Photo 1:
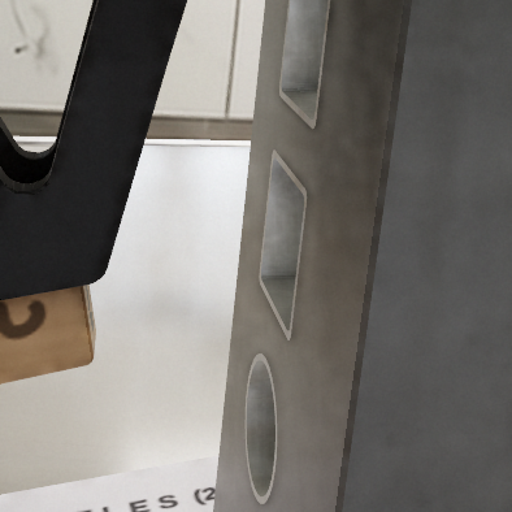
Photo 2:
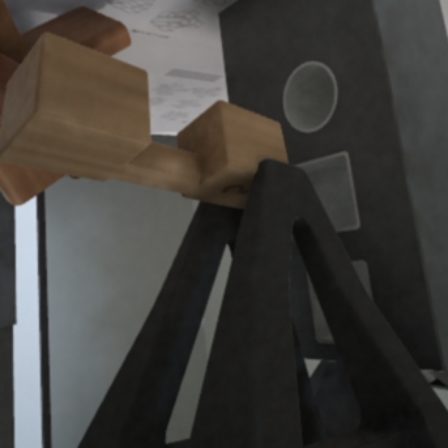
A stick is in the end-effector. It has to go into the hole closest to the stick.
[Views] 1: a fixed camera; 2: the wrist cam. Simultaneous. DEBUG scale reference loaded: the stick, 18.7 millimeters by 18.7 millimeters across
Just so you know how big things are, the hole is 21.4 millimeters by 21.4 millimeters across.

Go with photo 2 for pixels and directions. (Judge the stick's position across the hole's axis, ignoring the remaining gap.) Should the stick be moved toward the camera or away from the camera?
away from the camera

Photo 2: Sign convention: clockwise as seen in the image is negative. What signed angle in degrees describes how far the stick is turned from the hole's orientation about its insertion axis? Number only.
14.7

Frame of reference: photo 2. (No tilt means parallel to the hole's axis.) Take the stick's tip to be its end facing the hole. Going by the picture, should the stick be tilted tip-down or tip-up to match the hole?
tip-up

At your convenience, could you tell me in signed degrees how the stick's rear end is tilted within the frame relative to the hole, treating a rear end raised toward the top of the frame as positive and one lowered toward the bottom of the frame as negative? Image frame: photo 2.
+11.2°

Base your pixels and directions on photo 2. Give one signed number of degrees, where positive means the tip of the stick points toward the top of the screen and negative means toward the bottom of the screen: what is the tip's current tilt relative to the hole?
-11.2

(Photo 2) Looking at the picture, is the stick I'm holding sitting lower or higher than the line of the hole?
higher

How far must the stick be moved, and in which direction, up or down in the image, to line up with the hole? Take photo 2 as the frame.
8.5 mm down

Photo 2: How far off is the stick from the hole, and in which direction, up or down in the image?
8.5 mm up
